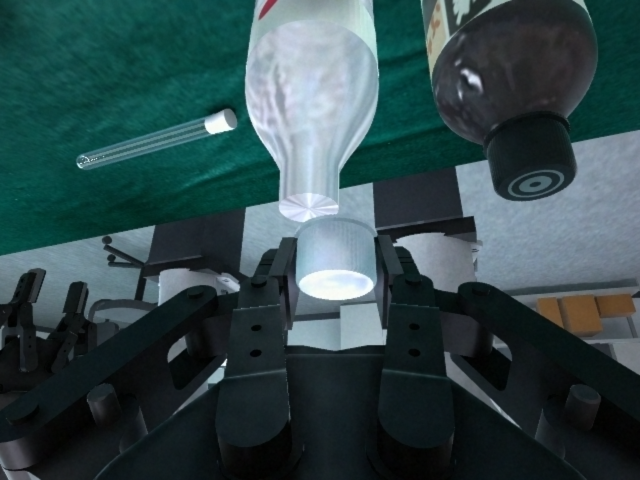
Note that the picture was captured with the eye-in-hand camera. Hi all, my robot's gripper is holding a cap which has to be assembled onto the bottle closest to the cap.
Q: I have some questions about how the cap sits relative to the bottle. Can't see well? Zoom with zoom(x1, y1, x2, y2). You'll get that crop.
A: zoom(220, 150, 420, 350)
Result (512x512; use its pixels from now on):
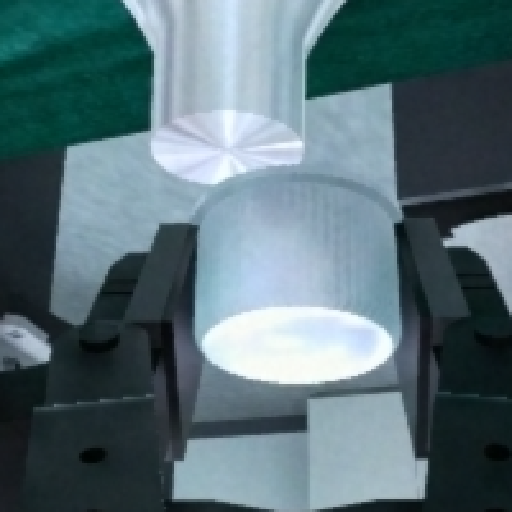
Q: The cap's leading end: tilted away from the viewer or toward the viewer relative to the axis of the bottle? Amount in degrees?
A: away, 7°
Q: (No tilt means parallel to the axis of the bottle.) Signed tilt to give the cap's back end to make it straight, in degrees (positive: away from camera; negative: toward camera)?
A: +7°
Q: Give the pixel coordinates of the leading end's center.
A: (296, 224)
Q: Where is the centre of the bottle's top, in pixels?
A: (227, 152)
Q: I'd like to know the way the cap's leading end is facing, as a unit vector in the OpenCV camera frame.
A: [0.02, -0.86, 0.51]
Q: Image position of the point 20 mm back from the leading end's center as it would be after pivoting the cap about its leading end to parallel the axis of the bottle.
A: (297, 341)
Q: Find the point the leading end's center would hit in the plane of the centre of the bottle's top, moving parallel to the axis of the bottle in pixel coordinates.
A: (295, 151)
